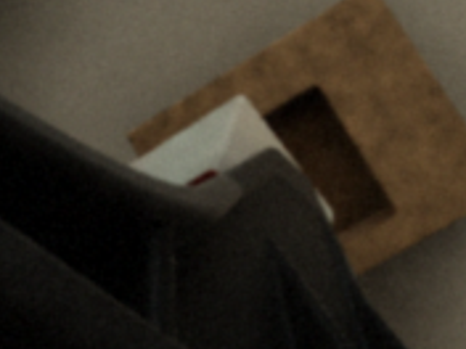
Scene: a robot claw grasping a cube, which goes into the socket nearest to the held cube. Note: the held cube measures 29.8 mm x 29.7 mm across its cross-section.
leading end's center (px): [227, 190]
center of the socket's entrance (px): [293, 183]
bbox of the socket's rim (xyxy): [195, 82, 398, 285]
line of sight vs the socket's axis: 10°
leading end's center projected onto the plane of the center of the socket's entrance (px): [256, 168]
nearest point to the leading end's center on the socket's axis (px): [273, 209]
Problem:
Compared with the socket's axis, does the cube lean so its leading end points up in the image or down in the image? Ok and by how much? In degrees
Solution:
Hard to tell from this view: probably between 24° up and 6° down. I'd look again from closer, or from another side.
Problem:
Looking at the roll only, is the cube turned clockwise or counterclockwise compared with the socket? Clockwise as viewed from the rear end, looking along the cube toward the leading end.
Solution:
counterclockwise
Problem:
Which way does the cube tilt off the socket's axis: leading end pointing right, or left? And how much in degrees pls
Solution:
Hard to tell from this view: somewhere between 11° left and 19° right. I'd look again from closer, or from another side.
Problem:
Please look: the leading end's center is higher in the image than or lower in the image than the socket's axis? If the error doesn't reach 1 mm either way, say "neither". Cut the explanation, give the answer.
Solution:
higher
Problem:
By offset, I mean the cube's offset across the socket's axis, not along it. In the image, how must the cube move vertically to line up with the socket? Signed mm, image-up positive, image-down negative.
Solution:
-3.3 mm
